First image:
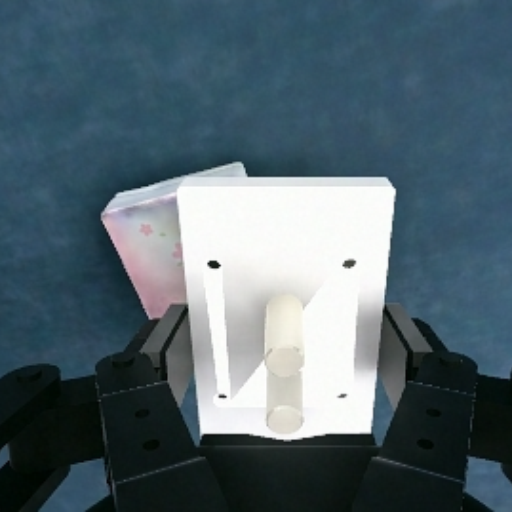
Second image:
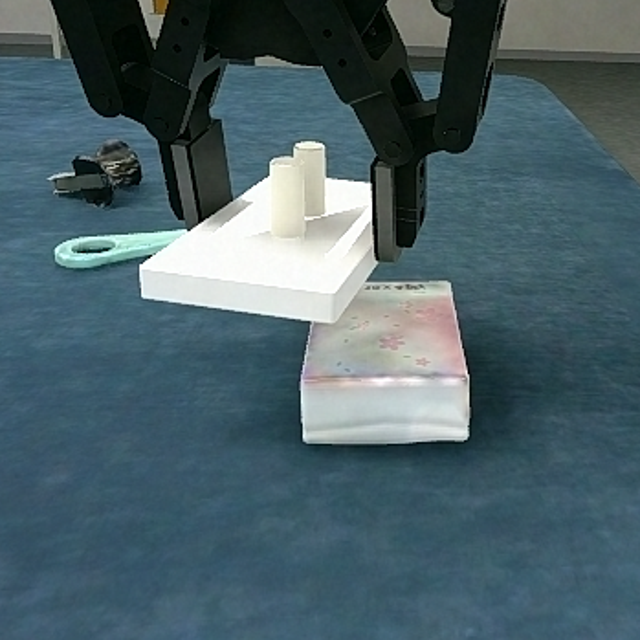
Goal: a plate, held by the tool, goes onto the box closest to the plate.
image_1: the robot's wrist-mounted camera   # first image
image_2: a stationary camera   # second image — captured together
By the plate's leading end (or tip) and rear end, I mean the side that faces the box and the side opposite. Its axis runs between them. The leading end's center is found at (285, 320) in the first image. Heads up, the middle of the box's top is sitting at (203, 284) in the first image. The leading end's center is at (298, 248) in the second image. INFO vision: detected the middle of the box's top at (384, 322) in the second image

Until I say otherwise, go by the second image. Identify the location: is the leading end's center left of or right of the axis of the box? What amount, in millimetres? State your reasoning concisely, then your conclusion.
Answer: Leading end at (298, 248), box at (384, 322)
Gap along the axis ≈ 24.8 mm
Pushed straight on, it lands at (300, 313)
Its miss has a component of 83.6 px left
Scale that way ≈ 2.87 px/mm
Offset = 83.6 / 2.87 = 29.1 mm
Answer: Left, 29.1 mm
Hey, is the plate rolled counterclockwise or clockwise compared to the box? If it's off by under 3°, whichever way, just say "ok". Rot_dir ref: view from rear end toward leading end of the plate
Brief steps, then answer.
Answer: Across its leading end, its midline runs from (218, 238) to (381, 258)
Matched to the box, that would run from (210, 247) to (385, 249)
So it's rolled about 16° clockwise
Answer: Clockwise
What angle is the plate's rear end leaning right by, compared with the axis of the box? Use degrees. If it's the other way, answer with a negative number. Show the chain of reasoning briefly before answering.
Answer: Leading end at (298, 248)
30 mm back along its center line: (298, 165)
If it were straight, that would be at (296, 164)
The difference has a component of 1.2 px right
At about 3.07 px/mm, that's 1.2 / 3.07 = 0.4 mm
Its rear end leans asin(0.4 / 30) = 1° that way, so its leading end points left
Answer: +1
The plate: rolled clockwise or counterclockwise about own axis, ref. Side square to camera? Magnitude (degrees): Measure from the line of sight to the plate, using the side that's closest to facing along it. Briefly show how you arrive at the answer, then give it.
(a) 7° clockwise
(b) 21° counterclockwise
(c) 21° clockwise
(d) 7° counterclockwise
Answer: Across its leading end, its midline runs from (218, 238) to (381, 258)
Square to the camera, that would run from (209, 250) to (384, 246)
So it's rolled about 21° clockwise
Answer: c
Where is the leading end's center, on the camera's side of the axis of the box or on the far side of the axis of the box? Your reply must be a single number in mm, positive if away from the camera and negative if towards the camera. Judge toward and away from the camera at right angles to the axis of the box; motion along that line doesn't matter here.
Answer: +9.0
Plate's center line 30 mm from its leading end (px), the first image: (286, 382)
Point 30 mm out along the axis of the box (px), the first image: (190, 332)
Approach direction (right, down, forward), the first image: [-0.02, -0.42, 0.91]
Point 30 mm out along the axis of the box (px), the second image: (385, 242)
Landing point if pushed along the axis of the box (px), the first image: (284, 282)
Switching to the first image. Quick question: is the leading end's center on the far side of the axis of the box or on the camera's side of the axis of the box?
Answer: Camera's side
